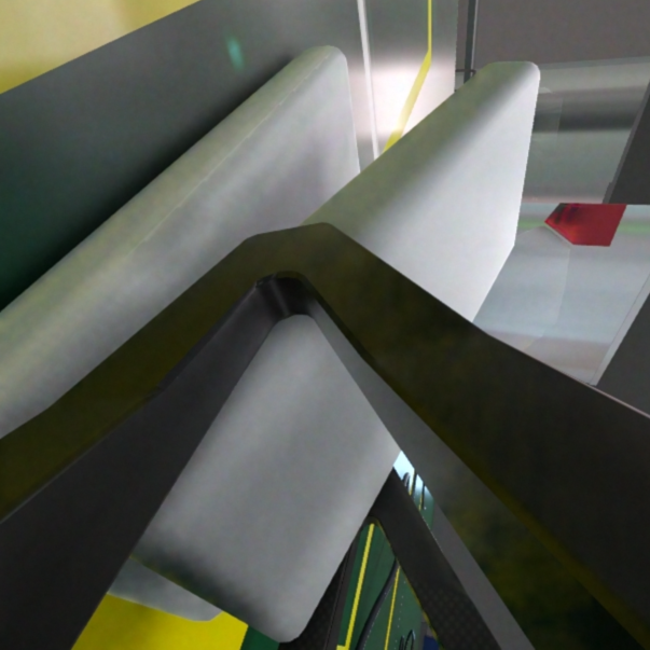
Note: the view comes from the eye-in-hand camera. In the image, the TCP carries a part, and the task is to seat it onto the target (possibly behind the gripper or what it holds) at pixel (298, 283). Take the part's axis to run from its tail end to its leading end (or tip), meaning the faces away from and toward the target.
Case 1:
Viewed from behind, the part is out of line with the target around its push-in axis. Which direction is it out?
Clockwise

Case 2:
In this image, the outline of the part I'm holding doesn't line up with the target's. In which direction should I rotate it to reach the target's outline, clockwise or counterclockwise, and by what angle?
Counterclockwise, 2°.

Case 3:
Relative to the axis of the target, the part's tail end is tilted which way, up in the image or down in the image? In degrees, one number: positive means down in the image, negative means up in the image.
10

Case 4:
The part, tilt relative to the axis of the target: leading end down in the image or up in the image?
up

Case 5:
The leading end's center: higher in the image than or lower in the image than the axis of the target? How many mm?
higher, 2.5 mm

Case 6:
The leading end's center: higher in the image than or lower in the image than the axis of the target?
higher

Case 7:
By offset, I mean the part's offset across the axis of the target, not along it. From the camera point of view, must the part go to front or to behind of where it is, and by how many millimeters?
To front, 3.3 mm

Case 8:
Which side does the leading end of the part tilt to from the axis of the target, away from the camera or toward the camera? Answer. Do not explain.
away

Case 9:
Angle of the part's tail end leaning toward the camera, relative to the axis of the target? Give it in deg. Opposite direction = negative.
14

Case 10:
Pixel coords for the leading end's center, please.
(379, 281)

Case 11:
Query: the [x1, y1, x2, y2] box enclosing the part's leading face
[26, 64, 481, 590]

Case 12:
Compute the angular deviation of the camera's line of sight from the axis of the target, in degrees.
66°

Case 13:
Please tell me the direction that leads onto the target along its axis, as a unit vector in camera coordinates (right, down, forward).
[-0.95, -0.10, 0.29]

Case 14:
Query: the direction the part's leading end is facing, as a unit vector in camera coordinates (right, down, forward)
[-0.83, -0.27, 0.49]

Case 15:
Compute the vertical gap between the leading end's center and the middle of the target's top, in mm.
22.8 mm

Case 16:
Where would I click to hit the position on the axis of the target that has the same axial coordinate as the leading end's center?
(376, 289)

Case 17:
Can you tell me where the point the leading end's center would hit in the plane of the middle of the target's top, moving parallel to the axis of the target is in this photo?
(303, 274)
